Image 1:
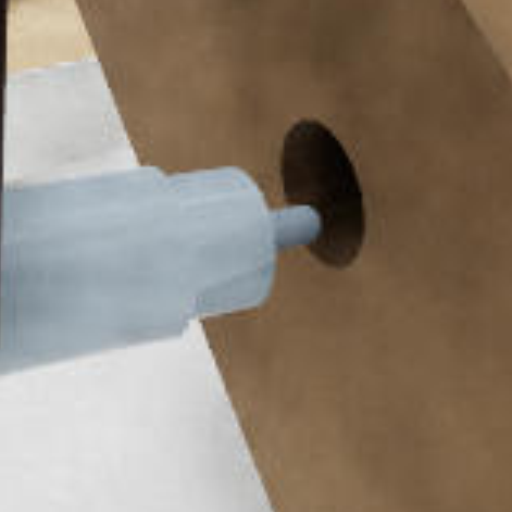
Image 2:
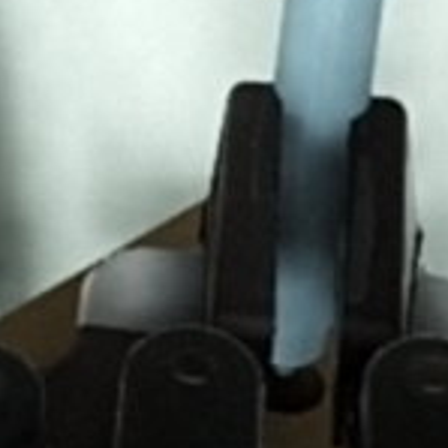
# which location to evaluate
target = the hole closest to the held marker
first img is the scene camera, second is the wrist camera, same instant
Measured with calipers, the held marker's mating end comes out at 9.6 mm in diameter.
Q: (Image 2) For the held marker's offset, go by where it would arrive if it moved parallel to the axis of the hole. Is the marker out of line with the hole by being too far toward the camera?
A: No
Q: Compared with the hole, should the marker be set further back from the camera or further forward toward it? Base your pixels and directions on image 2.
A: Further forward
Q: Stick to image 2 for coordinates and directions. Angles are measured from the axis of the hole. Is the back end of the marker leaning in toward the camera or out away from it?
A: toward
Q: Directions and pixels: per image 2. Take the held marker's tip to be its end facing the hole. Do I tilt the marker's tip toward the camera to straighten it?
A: Yes.
